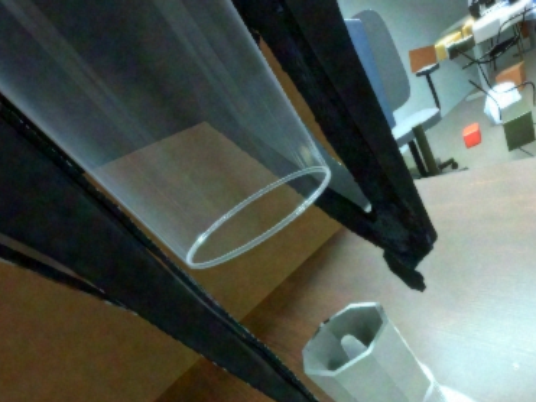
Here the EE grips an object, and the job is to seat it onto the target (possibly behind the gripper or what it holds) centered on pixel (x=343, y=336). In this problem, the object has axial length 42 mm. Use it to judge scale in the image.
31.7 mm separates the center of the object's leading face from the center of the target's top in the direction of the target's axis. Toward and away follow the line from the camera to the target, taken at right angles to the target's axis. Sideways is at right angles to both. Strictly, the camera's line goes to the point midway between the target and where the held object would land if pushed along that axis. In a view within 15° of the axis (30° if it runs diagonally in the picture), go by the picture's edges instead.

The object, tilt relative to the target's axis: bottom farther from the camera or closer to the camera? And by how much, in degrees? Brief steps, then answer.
Bottom at [260, 214]
20 mm back along its center line: [159, 89]
If it were straight, that would be at [159, 90]
The difference has a component of 1.3 px closer to the camera
At about 1.32 px/mm, that's 1.3 / 1.32 = 1.0 mm
Its top leans asin(1.0 / 20) = 3° that way, so its bottom points farther from the camera
So: 3° farther
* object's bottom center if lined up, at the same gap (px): [246, 223]
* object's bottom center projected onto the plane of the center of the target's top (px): [352, 329]
